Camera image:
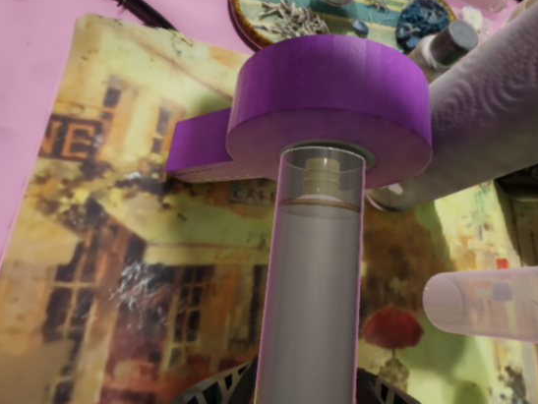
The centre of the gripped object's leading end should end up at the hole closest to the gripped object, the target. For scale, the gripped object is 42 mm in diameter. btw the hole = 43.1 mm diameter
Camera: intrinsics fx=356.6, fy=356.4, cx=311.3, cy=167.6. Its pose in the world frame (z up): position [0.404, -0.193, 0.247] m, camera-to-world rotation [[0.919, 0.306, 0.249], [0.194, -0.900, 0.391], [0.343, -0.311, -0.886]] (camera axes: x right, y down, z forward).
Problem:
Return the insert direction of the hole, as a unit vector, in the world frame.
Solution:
[-0.13, 0.99, 0.00]

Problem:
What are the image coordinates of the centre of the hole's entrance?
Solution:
[326, 160]

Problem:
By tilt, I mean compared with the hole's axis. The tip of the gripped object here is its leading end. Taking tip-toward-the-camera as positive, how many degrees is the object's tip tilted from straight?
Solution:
5 degrees

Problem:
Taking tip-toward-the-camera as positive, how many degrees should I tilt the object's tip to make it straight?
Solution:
-5 degrees

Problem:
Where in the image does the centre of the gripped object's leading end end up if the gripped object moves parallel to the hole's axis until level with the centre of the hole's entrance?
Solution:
[323, 156]

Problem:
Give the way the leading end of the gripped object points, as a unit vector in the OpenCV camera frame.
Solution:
[0.08, -0.96, 0.27]

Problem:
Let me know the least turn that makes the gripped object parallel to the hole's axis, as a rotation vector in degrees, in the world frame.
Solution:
[-5, -1, -1]

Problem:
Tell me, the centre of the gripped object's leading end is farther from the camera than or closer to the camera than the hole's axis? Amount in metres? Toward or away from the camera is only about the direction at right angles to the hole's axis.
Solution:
closer, 0.0051 m

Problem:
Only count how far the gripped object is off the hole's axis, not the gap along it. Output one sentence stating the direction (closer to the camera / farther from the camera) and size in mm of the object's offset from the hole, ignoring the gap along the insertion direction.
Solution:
The object is 5.1 mm closer to the camera.

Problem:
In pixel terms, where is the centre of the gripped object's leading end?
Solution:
[322, 160]

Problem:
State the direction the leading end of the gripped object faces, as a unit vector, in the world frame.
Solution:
[-0.15, 0.99, 0.08]

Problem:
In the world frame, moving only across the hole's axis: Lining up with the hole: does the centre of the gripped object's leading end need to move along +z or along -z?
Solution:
-z

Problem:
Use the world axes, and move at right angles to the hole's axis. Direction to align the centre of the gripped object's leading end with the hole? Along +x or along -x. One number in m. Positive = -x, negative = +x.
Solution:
-0.0036

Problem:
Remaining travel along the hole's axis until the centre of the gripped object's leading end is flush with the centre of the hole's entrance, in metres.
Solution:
0.0027 m

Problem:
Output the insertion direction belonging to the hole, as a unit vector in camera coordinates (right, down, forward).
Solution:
[0.08, -0.93, 0.36]

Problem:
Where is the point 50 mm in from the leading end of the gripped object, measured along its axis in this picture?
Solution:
[315, 263]
